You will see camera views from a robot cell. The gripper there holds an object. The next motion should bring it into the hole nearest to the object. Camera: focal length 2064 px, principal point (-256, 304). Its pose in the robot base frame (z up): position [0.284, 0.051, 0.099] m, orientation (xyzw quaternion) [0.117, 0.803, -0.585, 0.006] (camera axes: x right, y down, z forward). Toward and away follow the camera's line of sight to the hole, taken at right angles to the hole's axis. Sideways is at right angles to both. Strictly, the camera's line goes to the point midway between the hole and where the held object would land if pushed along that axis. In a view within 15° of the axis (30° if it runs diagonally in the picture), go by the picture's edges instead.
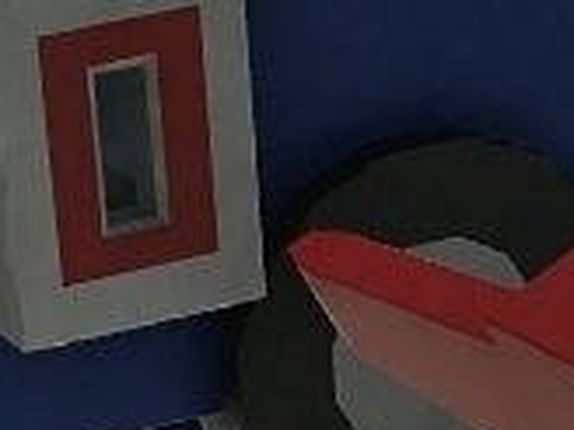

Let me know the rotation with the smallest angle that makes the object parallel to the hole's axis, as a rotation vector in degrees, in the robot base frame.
[0, 0, 1]
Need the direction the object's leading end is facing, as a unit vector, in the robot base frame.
[0.04, -1.00, 0.00]
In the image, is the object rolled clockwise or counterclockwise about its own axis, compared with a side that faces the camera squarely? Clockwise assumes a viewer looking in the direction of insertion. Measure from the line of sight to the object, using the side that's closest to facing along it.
Clockwise
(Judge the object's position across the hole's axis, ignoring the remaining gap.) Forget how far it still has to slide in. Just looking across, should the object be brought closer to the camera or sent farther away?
closer
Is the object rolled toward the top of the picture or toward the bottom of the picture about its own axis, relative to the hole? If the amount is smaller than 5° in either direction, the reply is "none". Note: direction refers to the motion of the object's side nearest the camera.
Down
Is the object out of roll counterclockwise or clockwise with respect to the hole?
Counterclockwise
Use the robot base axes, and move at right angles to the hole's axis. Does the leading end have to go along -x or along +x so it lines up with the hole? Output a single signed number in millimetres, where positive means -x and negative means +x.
0
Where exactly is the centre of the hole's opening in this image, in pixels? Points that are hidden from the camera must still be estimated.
(130, 147)
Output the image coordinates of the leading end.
(317, 273)
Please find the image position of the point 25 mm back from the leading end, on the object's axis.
(532, 392)
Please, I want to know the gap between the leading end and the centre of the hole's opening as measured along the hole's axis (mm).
32 mm
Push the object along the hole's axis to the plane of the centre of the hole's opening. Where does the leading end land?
(127, 170)
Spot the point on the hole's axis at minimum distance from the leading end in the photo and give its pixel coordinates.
(320, 245)
